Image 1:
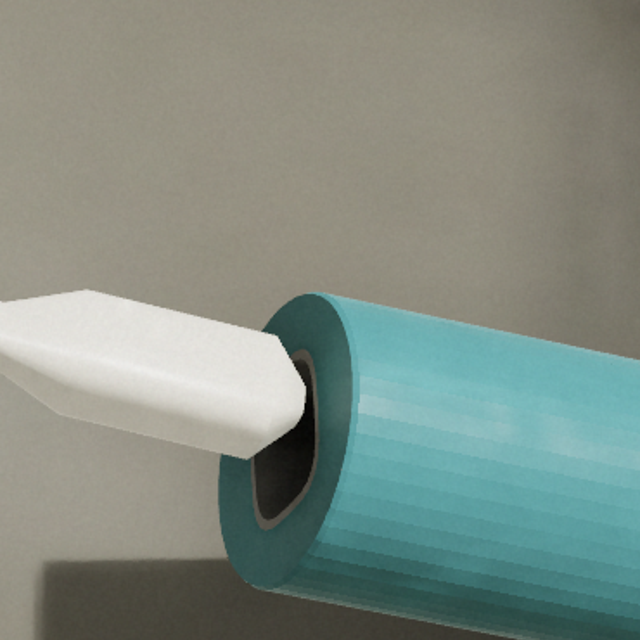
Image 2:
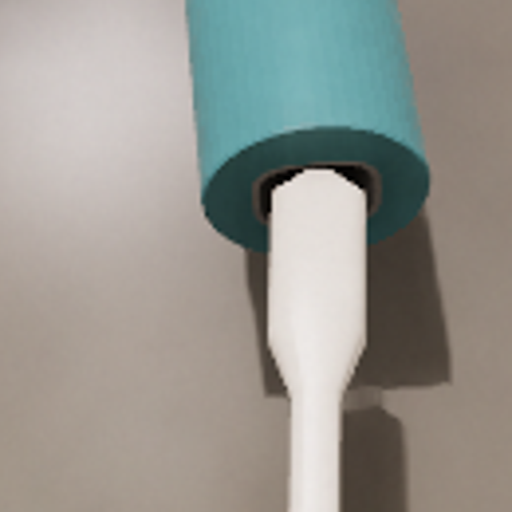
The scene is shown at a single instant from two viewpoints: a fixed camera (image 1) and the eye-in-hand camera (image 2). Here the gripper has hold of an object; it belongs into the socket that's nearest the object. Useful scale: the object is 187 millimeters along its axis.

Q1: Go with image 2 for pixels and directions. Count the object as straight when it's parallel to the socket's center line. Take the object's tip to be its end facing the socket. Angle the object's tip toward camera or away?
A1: away
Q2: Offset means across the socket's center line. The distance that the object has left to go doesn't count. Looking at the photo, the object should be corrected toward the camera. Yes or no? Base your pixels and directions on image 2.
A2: No
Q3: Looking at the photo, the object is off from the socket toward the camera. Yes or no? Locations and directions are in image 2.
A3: Yes
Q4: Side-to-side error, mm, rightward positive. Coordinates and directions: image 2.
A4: 1 mm
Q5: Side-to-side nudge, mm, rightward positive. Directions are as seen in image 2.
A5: -1 mm
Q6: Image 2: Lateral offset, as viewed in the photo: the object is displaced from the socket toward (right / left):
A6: Right
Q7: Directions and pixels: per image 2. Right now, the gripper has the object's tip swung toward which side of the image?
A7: Right
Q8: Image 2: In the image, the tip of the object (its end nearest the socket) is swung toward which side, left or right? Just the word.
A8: right
